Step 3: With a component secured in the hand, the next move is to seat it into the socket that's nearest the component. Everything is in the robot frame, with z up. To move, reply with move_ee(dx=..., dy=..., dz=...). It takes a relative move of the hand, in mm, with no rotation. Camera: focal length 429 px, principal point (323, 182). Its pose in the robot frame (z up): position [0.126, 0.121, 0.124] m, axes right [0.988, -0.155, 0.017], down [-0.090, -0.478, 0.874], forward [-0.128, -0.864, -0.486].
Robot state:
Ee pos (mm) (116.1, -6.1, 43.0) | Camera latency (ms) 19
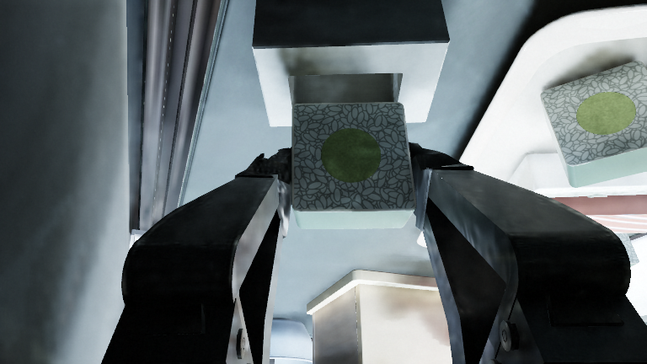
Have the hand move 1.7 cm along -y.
move_ee(dx=0.0, dy=-17.0, dz=0.0)
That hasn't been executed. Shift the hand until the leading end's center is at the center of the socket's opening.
move_ee(dx=-0.1, dy=1.8, dz=-7.6)
